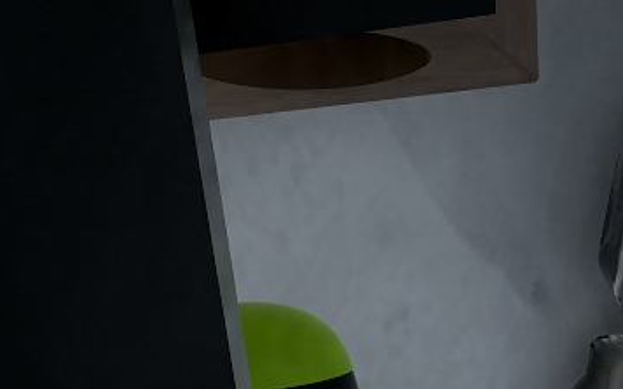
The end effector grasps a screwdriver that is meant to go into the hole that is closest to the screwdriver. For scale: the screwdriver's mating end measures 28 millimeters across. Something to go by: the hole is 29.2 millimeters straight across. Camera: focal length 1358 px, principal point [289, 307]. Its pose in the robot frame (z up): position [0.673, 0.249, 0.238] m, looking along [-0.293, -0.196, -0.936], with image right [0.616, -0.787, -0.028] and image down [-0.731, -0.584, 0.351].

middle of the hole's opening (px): [309, 62]
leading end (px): [241, 302]
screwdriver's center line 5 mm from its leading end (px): [246, 342]
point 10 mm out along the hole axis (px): [311, 144]
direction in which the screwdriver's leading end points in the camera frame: [-0.11, -0.99, -0.08]
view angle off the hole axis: 76 deg
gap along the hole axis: 28.7 mm
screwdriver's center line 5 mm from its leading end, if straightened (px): [242, 342]
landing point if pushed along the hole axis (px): [237, 71]
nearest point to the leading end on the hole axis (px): [314, 298]
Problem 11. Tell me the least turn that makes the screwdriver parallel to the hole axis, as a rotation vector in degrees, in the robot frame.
[-7, 5, -4]
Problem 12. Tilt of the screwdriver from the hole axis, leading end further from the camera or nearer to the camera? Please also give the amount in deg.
8 deg nearer
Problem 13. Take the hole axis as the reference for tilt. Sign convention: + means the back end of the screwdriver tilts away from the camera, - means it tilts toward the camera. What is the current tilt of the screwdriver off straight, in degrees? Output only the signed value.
+8
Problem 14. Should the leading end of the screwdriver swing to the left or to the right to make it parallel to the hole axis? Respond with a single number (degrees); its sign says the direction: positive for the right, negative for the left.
+5
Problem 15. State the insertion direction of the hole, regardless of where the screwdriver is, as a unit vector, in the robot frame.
[0.70, 0.59, -0.41]
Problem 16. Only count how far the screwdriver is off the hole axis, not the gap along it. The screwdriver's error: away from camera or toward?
Away from the camera.
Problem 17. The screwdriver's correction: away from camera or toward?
Toward the camera.
